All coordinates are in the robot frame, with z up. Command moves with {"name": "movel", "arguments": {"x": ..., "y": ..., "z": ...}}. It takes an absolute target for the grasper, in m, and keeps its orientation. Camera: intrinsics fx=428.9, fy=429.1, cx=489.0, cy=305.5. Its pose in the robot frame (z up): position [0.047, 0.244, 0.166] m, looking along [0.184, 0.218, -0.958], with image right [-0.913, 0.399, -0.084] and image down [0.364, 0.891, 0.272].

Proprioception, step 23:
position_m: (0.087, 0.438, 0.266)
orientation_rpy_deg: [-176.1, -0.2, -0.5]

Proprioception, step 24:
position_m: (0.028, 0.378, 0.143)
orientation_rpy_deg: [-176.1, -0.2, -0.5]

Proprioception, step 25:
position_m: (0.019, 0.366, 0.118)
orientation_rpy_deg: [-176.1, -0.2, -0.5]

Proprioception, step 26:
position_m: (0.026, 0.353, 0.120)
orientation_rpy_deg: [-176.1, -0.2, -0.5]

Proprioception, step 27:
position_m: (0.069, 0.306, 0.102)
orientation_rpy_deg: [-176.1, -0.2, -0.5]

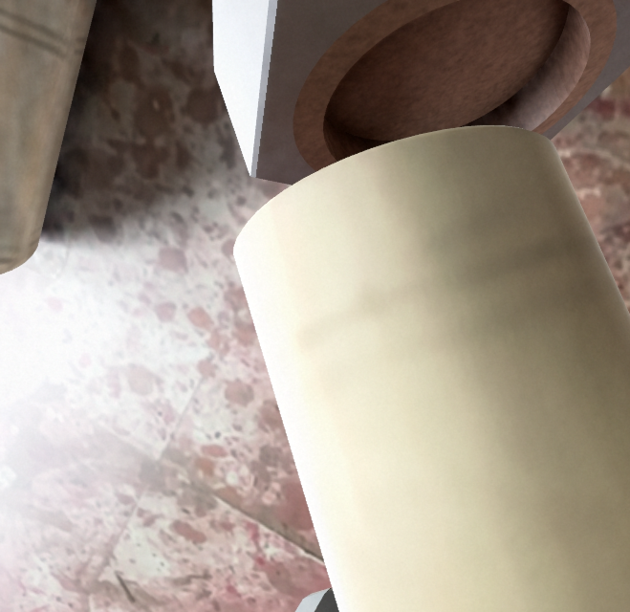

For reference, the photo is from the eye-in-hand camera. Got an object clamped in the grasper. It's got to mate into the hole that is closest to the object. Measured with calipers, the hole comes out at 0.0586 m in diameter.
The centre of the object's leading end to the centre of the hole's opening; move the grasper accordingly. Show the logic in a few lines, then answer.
Now at (0.069, 0.306, 0.102)
Move by (-0.014, -0.016, -0.023)
x: 0.069 - 0.014 = 0.055
y: 0.306 - 0.016 = 0.290
z: 0.102 - 0.023 = 0.079
So: {"name": "movel", "arguments": {"x": 0.055, "y": 0.290, "z": 0.079}}
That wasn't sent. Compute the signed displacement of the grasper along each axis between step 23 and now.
(-0.018, -0.132, -0.164)
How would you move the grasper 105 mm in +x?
{"name": "movel", "arguments": {"x": 0.174, "y": 0.306, "z": 0.102}}
